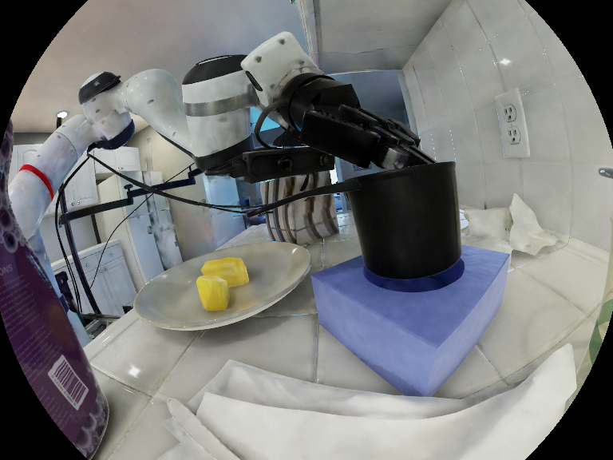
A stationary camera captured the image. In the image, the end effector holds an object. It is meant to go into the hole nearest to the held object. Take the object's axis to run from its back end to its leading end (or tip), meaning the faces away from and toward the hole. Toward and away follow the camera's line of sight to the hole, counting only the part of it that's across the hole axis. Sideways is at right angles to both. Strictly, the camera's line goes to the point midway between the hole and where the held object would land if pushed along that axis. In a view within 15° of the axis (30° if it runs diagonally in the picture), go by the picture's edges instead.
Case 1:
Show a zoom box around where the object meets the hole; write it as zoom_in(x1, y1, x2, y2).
zoom_in(290, 100, 500, 310)
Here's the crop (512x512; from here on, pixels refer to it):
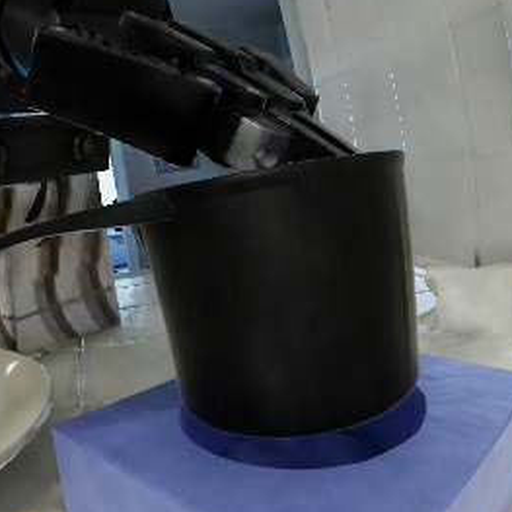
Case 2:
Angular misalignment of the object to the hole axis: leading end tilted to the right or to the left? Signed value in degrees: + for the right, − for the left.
4
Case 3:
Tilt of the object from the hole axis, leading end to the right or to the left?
right
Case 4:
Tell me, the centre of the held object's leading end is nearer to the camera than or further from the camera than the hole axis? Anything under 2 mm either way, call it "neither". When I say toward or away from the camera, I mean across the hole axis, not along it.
neither
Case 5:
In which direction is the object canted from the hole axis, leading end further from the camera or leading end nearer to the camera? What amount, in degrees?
3° nearer
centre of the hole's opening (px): (304, 403)
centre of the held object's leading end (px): (301, 392)
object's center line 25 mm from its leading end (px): (292, 307)
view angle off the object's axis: 70°
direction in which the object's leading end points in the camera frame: [0.21, 0.97, 0.12]
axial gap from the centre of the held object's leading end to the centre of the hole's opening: 0.32 cm
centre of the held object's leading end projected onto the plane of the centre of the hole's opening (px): (301, 402)
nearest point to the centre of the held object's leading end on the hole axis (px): (304, 393)
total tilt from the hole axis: 6°
